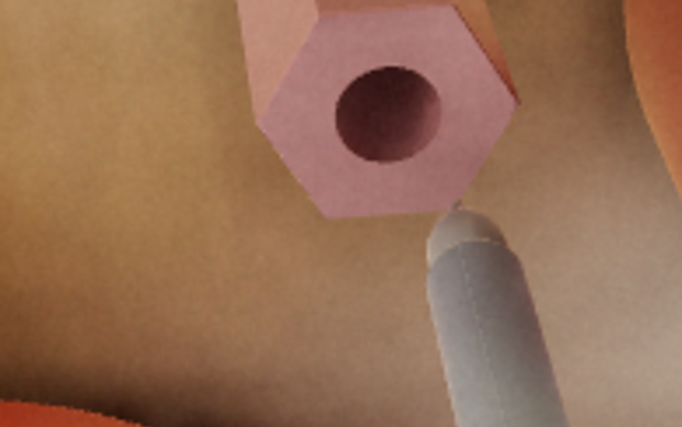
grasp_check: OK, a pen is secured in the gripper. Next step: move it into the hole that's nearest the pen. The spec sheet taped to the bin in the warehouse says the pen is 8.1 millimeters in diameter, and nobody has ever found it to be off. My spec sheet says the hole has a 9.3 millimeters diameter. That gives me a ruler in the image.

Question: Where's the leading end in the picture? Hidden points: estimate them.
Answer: (454, 202)
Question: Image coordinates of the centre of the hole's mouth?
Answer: (388, 115)
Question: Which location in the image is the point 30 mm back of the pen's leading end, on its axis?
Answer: (502, 385)
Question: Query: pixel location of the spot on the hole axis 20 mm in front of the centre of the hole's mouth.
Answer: (415, 224)
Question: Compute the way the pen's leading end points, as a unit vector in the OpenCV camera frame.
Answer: [0.01, -0.50, 0.87]
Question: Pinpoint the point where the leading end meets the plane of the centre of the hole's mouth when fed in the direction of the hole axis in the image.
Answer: (449, 182)
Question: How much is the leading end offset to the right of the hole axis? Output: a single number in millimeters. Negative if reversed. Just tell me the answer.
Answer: 4
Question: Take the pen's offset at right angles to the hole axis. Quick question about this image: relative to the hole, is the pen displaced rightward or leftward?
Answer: It's displaced rightward.
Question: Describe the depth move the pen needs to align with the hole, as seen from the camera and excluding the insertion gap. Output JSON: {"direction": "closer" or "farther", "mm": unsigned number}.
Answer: {"direction": "closer", "mm": 8}
